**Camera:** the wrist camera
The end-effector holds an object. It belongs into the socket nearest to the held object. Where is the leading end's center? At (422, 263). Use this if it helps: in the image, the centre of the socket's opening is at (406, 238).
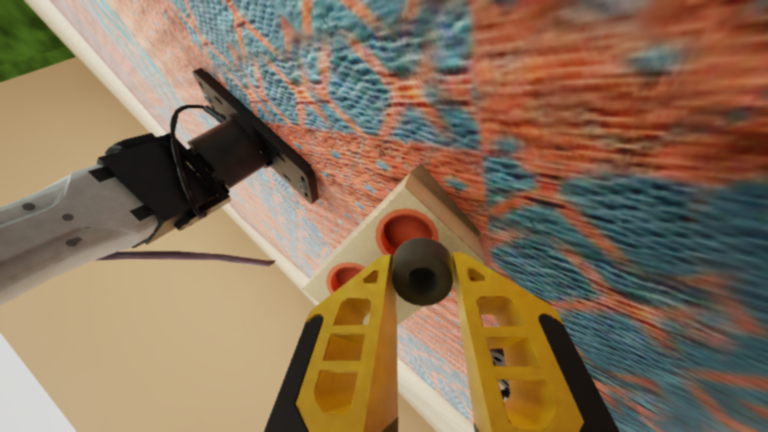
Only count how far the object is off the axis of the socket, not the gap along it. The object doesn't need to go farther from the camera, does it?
Yes, it does.
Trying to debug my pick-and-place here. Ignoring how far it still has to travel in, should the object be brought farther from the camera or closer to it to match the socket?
Farther
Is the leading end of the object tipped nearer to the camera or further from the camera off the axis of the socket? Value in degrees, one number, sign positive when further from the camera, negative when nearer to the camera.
2
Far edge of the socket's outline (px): (402, 260)
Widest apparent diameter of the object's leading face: 60 px
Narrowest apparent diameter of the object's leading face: 52 px
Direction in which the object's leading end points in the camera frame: [0.13, -0.34, 0.93]
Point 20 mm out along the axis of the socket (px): (401, 258)
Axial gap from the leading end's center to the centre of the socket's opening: 24 mm
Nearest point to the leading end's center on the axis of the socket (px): (400, 262)
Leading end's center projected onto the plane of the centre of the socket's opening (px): (424, 238)
